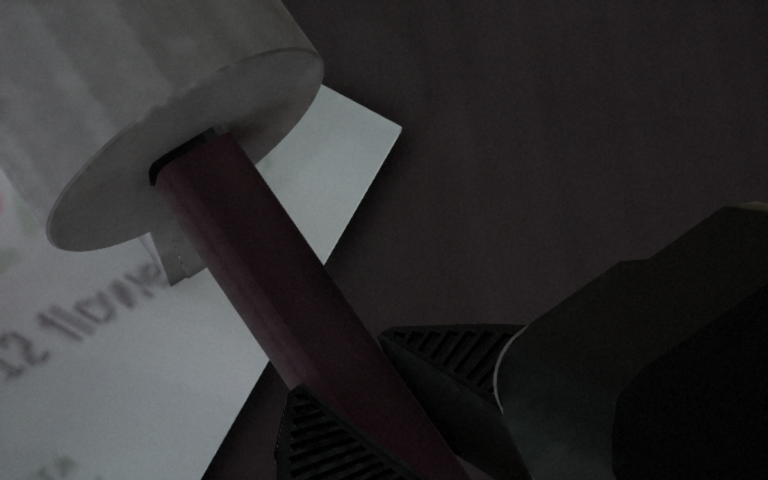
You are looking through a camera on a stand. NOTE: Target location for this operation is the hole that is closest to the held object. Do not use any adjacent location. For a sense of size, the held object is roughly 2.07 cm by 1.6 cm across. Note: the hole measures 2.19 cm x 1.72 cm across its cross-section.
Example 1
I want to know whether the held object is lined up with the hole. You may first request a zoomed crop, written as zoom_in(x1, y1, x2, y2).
zoom_in(70, 30, 470, 430)
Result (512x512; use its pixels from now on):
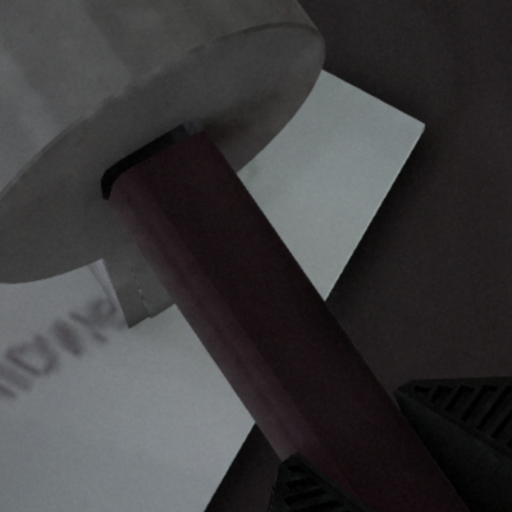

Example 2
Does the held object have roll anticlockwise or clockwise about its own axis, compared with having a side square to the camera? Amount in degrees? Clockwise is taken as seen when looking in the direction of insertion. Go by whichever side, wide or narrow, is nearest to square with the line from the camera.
clockwise, 20°

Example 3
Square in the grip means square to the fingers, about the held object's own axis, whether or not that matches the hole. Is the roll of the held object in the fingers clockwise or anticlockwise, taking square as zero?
clockwise

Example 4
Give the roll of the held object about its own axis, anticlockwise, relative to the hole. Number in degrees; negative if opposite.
-9

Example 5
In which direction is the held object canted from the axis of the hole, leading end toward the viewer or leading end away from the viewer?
toward

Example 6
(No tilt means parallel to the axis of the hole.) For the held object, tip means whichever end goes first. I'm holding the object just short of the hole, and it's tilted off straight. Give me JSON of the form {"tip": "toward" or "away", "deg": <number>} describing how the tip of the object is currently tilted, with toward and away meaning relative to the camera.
{"tip": "toward", "deg": 2}
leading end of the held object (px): [157, 168]
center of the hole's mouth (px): [152, 159]
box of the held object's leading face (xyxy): [107, 129, 208, 206]
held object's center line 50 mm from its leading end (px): [309, 390]
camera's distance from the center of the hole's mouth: 50.2 cm
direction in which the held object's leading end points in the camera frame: [-0.56, -0.80, 0.21]
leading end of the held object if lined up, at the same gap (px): [159, 168]
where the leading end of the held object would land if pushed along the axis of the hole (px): [151, 158]
